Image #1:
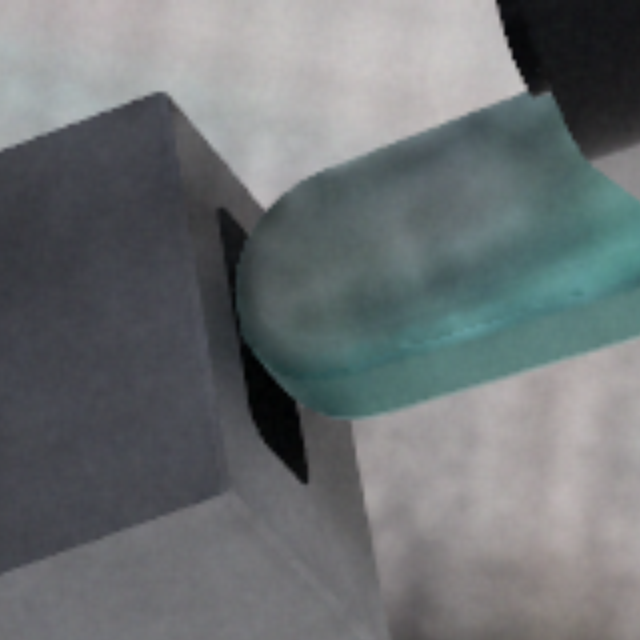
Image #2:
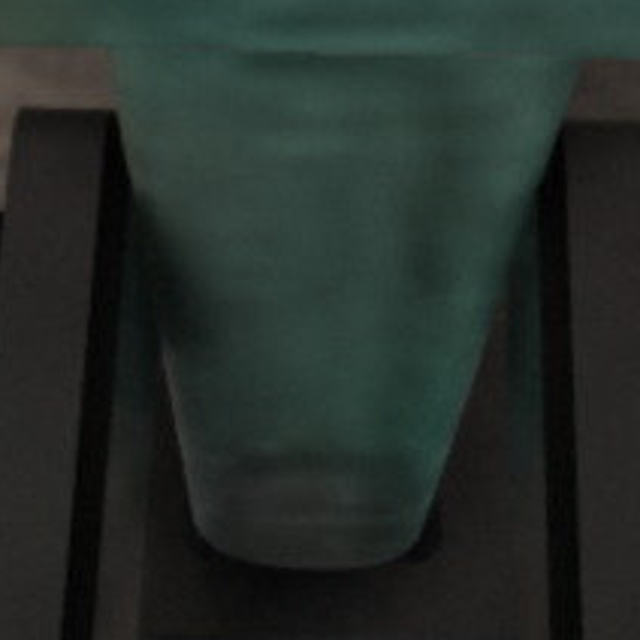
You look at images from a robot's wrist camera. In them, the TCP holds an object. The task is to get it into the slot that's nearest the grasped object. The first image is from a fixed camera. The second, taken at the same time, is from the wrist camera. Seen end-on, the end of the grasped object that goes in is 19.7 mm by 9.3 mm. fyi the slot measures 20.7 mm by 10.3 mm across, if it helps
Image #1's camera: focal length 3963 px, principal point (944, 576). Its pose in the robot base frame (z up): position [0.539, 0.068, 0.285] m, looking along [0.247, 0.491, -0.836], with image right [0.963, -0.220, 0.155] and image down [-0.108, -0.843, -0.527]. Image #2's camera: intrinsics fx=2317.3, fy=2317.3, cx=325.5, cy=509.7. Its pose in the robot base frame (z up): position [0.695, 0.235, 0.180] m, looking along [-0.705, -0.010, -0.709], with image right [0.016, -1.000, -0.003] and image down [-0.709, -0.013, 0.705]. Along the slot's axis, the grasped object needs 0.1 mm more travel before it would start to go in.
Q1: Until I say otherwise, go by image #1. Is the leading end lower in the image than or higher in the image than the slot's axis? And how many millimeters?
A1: 1.2 mm higher
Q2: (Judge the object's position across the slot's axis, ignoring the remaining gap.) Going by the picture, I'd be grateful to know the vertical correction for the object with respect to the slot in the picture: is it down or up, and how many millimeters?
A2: Down, 1.2 mm
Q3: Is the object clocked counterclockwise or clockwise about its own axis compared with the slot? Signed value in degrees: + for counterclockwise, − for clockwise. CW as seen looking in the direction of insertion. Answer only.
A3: -1
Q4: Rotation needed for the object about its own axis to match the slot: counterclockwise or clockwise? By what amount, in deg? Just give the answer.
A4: 1 degree counterclockwise
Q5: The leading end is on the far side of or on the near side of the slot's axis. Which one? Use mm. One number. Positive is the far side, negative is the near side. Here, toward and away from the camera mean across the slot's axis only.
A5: -1.2
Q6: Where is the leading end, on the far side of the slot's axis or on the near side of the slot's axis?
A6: near side
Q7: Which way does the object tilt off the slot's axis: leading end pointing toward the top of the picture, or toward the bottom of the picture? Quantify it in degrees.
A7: 1 degree up
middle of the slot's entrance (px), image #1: (263, 344)
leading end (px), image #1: (254, 330)
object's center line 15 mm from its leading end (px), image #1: (446, 263)
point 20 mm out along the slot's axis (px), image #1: (517, 252)
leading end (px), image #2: (310, 520)
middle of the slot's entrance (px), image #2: (313, 501)
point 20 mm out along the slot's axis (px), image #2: (316, 408)
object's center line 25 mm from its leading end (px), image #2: (317, 402)
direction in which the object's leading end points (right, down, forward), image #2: [-0.03, 0.34, 0.94]
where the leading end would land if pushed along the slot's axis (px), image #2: (310, 521)
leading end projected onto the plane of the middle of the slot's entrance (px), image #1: (253, 330)
